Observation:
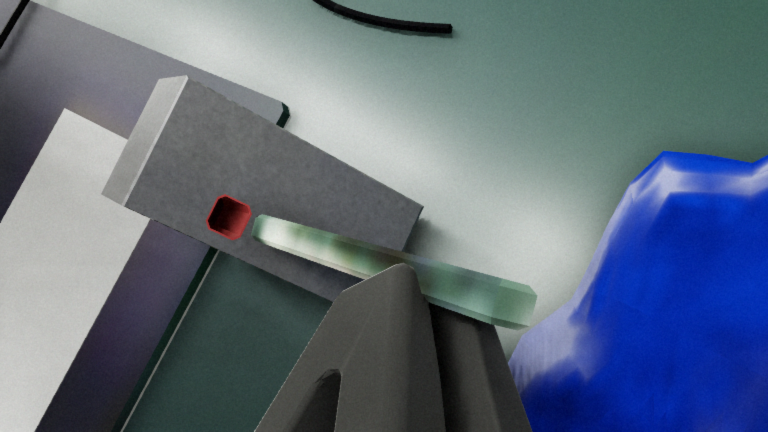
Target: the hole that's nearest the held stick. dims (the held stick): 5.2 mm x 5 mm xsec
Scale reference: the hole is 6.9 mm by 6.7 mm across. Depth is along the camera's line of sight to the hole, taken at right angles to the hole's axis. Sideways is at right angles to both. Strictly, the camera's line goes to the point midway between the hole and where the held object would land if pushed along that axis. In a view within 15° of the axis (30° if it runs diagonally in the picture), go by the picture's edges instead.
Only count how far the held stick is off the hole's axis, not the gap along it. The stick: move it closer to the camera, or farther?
Closer
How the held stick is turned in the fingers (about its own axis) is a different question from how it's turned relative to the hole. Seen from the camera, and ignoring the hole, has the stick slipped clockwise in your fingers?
No
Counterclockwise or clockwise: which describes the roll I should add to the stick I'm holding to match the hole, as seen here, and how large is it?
Clockwise, 11°.
